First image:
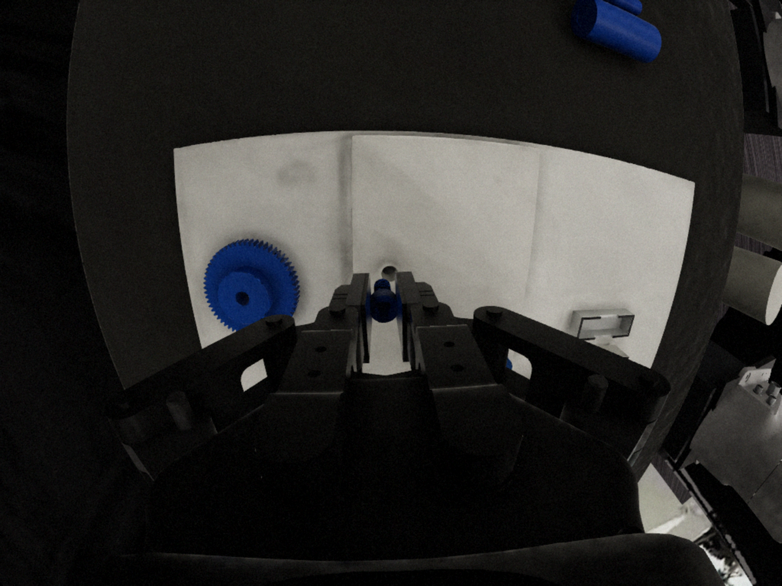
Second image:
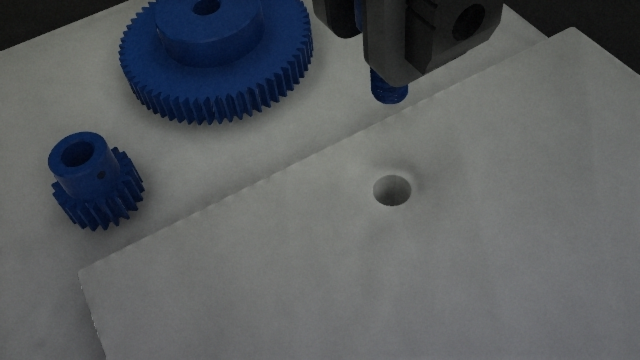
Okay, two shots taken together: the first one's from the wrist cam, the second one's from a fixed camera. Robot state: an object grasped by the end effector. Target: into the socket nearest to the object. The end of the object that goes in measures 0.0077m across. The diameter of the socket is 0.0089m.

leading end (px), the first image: [382, 286]
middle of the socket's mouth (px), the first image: [389, 274]
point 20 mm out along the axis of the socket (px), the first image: [391, 286]
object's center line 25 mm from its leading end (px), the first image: [384, 308]
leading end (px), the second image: [389, 91]
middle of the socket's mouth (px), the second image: [391, 189]
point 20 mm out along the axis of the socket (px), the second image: [391, 135]
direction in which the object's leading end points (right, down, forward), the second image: [0.10, 0.59, 0.80]
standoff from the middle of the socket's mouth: 27.5 mm
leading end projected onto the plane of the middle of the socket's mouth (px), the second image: [389, 170]
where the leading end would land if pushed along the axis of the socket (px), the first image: [380, 269]

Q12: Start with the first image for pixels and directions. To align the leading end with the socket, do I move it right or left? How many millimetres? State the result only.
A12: right, 4.7 mm

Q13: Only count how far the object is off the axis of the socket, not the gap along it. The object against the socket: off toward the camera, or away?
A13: toward the camera

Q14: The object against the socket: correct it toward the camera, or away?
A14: away
